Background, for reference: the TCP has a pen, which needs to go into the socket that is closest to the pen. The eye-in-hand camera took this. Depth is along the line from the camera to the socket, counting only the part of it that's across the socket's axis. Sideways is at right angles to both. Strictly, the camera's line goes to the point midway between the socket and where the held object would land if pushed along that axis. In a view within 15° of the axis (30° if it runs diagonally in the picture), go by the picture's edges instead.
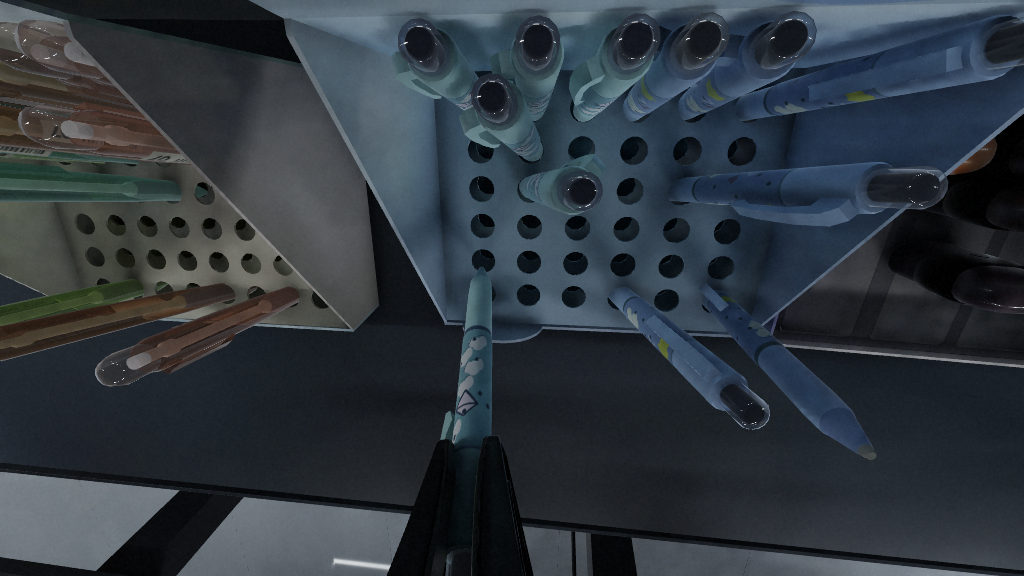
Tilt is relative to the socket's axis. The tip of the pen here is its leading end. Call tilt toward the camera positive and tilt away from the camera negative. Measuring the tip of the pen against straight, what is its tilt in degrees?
+7°
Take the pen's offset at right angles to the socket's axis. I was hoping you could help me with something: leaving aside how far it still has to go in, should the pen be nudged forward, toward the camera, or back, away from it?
forward
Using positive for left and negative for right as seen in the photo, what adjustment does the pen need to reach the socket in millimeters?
+1 mm
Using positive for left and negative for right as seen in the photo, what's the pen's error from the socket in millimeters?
-1 mm
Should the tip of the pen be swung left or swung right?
It should be swung right.
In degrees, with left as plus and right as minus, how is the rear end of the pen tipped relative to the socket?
-13°
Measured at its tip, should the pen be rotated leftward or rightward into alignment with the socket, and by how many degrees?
Rightward, 13°
